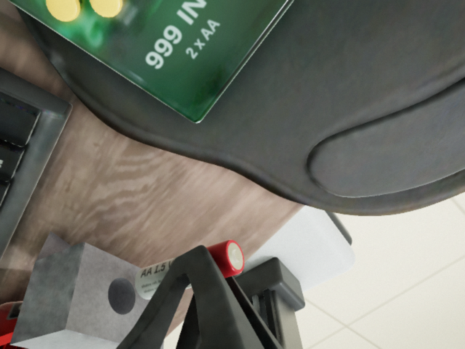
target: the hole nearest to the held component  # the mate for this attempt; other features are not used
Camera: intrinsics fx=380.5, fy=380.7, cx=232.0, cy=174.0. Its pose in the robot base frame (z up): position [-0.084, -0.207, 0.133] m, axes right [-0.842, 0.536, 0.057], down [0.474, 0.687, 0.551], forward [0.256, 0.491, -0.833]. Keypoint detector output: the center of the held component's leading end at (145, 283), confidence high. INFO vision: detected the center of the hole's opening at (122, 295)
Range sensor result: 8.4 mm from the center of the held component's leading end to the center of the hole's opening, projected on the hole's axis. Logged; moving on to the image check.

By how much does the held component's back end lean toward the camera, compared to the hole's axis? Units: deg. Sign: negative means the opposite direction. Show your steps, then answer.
Leading end at (145, 283)
50 mm back along its center line: (238, 255)
If it were straight, that would be at (238, 255)
The difference has a component of 0.6 px toward the camera
At about 1.2 px/mm, that's 0.6 / 1.2 = 0.5 mm
Its back end leans asin(0.5 / 50) = 1° that way, so its leading end points away from the camera
So: 1
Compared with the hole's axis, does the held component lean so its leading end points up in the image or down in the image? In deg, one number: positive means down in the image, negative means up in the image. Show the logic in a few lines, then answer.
Leading end at (145, 283)
50 mm back along its center line: (238, 255)
If it were straight, that would be at (238, 255)
The difference has a component of 0.1 px up in the image
At about 2.59 px/mm, that's 0.1 / 2.59 = 0.0 mm
Its back end leans asin(0.0 / 50) = 0° that way
So: 0
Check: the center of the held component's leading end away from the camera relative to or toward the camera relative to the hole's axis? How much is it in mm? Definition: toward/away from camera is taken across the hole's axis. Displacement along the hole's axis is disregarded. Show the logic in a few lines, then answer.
Leading end at (145, 283), hole at (122, 295)
Gap along the axis ≈ 8.4 mm
Pushed straight in, it lands at (131, 288)
Its miss has a component of 11.1 px away from the camera
Scale that way ≈ 1.65 px/mm
Offset = 11.1 / 1.65 = 6.7 mm
So: Away, 6.7 mm
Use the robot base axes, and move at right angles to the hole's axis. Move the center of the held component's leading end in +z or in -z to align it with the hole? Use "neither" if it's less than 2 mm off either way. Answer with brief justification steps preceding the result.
Move down in the image ≈ 2.0 mm, along [0.15, 0.69, 0.71]
Move away from the camera ≈ -6.7 mm, along [-0.14, 0.72, -0.68]
z: 2.0 × 0.71 + -6.7 × -0.68 = 6.0 mm
So: +z
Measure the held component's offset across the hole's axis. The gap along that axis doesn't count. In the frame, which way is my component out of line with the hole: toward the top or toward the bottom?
top
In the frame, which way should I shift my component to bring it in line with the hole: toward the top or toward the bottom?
bottom
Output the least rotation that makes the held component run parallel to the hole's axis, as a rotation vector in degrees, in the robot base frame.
[0, 0, 0]
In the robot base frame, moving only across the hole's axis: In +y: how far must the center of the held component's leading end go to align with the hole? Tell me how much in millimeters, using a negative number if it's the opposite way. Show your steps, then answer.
Move down in the image ≈ 2.0 mm, along [0.15, 0.69, 0.71]
Move away from the camera ≈ -6.7 mm, along [-0.14, 0.72, -0.68]
y: 2.0 × 0.69 + -6.7 × 0.72 = -3.4 mm
So: -3.4
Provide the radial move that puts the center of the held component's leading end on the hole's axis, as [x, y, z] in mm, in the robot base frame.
[1.3, -3.5, 5.9]
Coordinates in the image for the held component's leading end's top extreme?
(141, 268)
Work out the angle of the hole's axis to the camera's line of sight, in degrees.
44 deg
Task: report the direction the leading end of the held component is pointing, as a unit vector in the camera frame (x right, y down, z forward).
[-0.83, 0.35, 0.43]
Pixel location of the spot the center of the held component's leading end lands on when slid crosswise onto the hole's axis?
(136, 291)
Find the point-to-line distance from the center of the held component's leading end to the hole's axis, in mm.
7.0 mm
